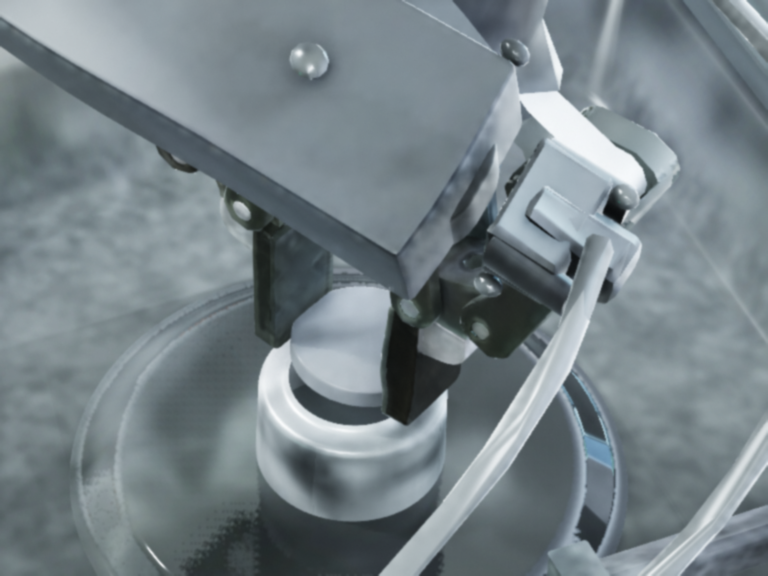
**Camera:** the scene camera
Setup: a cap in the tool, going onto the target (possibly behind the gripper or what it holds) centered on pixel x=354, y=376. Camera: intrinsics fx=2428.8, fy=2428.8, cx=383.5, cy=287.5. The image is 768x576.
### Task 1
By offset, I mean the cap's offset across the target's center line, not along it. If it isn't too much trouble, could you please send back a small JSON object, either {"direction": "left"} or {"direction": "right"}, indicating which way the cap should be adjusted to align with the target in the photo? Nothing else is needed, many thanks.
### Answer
{"direction": "left"}
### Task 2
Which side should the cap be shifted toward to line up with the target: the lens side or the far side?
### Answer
the lens side
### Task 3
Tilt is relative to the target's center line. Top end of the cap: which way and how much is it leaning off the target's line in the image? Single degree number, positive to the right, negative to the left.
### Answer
2°
